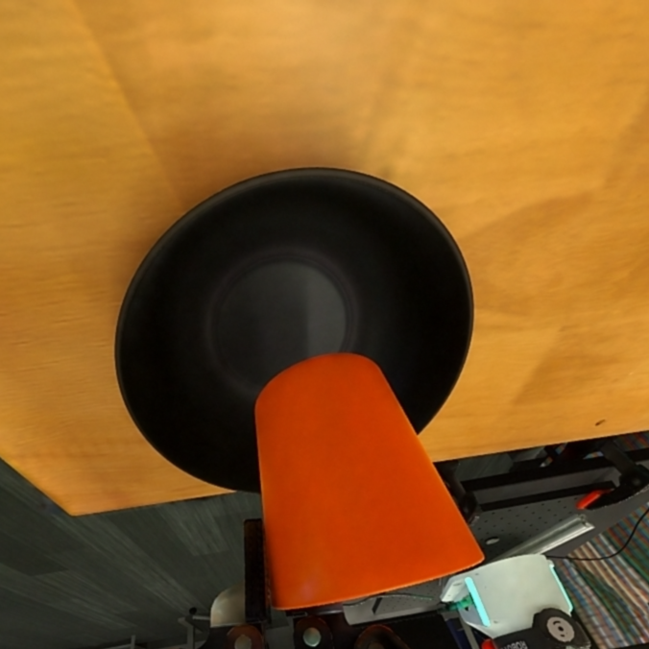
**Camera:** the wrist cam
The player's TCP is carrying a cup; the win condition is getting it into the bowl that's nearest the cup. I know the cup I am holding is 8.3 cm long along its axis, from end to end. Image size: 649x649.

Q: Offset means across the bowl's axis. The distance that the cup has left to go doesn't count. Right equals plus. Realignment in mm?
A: -8 mm
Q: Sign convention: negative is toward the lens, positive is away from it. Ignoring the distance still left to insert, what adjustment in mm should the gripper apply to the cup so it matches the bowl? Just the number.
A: 15
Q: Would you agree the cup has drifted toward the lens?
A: Yes
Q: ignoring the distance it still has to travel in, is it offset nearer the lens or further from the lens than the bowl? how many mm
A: nearer the lens, 15 mm
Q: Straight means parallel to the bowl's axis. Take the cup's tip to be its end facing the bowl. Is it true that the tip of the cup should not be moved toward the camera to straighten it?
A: Yes
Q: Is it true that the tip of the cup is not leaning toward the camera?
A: No
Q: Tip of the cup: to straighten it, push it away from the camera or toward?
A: Away
